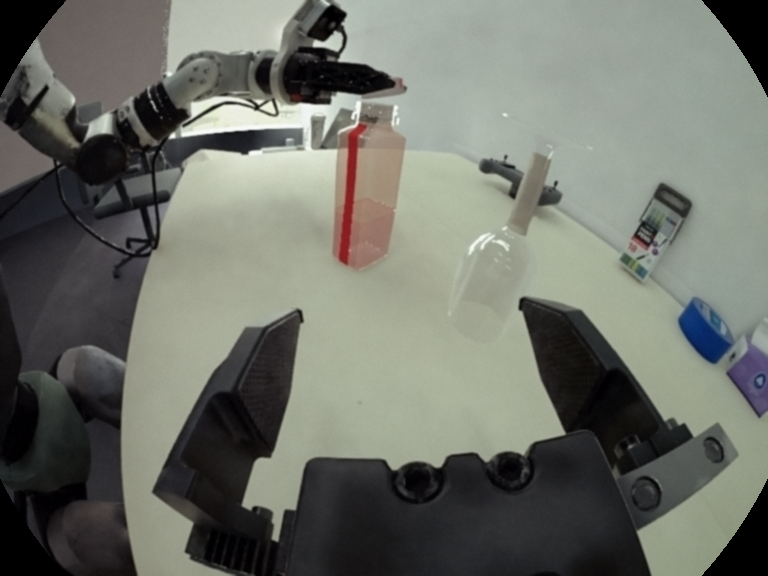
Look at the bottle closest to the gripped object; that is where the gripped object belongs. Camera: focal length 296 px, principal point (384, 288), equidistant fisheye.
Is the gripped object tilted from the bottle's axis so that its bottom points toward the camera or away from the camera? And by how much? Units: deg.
toward, 6.9°
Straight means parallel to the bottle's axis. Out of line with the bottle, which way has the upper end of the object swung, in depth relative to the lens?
Away from the lens
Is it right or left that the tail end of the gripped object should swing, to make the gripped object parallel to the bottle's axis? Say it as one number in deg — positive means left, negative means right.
-15.9
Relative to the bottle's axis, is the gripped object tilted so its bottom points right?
yes
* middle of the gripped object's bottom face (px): (383, 95)
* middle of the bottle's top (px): (377, 103)
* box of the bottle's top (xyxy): [357, 101, 397, 106]
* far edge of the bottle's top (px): (378, 102)
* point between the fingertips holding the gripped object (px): (400, 86)
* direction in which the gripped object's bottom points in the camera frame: [0.14, 0.84, 0.52]
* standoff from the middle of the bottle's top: 8 mm
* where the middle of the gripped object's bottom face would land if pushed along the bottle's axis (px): (381, 103)
